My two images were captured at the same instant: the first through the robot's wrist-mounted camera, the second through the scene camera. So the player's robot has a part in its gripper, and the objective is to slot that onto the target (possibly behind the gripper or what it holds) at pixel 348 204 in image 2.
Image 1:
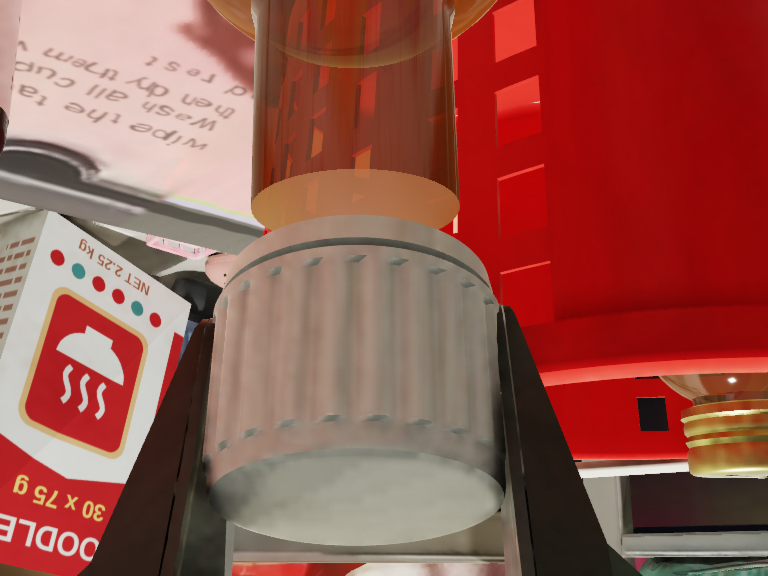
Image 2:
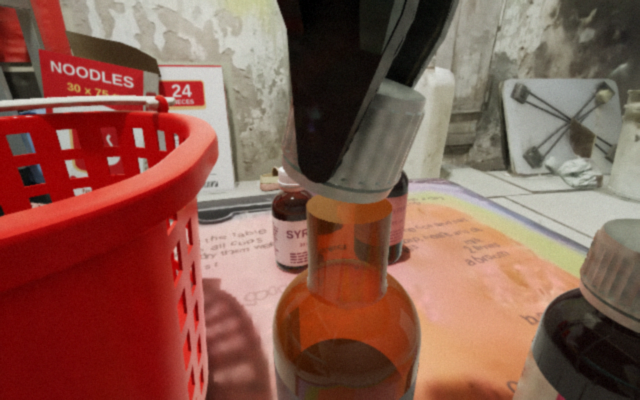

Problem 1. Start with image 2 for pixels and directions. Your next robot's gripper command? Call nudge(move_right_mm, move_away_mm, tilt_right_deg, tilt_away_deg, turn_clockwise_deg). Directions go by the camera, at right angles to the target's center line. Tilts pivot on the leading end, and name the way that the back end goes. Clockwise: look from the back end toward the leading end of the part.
nudge(3.6, -1.7, -15, 7, 0)
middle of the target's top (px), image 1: (355, 211)
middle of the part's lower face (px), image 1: (358, 292)
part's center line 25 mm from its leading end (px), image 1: (357, 500)
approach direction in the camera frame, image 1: [-0.02, -0.96, 0.28]
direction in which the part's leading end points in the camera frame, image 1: [-0.01, -0.84, 0.54]
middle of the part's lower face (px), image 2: (336, 173)
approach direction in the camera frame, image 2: [0.01, 0.92, 0.38]
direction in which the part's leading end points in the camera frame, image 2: [-0.24, 0.84, 0.49]
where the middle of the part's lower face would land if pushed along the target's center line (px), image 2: (336, 202)
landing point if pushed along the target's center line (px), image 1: (357, 223)
